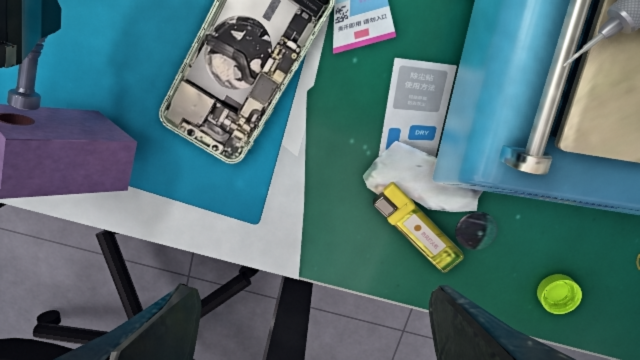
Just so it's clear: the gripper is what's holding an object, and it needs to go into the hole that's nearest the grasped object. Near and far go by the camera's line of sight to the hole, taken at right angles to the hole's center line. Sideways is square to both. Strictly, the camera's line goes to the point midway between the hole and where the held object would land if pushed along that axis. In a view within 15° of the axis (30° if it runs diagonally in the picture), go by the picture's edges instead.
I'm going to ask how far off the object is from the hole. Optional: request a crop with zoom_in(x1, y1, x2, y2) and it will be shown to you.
zoom_in(0, 20, 110, 130)
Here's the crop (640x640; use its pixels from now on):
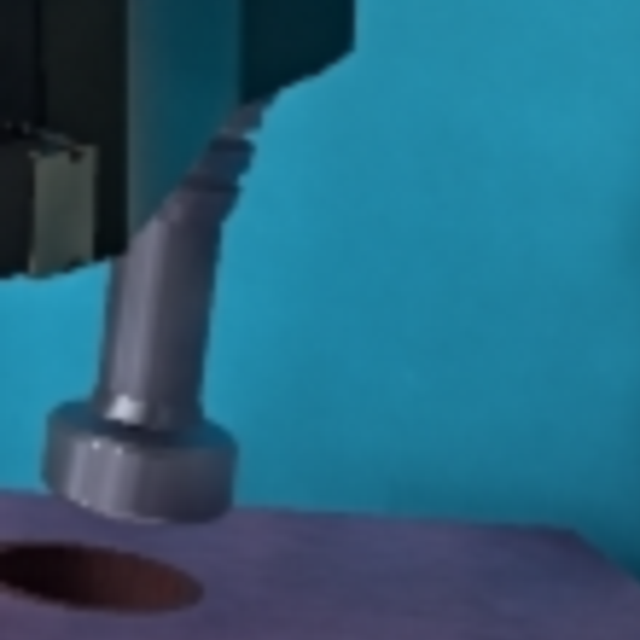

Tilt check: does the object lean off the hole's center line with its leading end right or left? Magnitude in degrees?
0°

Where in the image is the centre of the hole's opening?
[84, 576]

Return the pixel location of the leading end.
[136, 499]

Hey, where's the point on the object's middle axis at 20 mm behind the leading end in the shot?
[158, 316]

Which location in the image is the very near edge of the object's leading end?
[134, 524]

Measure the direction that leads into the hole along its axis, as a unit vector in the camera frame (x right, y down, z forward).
[-0.31, 0.90, 0.31]

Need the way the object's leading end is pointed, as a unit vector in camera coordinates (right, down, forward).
[-0.31, 0.90, 0.31]

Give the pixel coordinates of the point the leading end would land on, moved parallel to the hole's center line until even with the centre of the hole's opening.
[127, 582]

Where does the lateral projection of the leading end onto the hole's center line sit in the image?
[94, 492]
